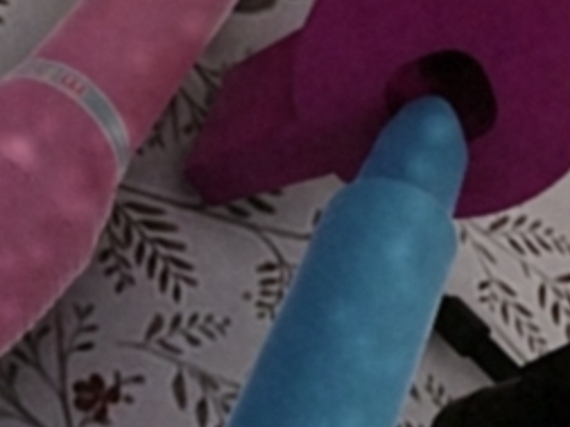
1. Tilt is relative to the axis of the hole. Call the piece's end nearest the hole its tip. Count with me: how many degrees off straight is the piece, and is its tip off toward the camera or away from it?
1.6 degrees, toward the camera.

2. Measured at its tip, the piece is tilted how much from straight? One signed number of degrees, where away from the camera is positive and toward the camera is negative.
-1.6°

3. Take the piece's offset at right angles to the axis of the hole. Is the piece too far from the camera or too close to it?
Too far from the camera, by 2.9 mm.

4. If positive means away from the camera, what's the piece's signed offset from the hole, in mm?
+2.9 mm

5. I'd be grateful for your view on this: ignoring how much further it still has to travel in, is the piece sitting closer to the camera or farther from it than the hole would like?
farther

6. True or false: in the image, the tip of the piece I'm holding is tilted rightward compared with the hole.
True
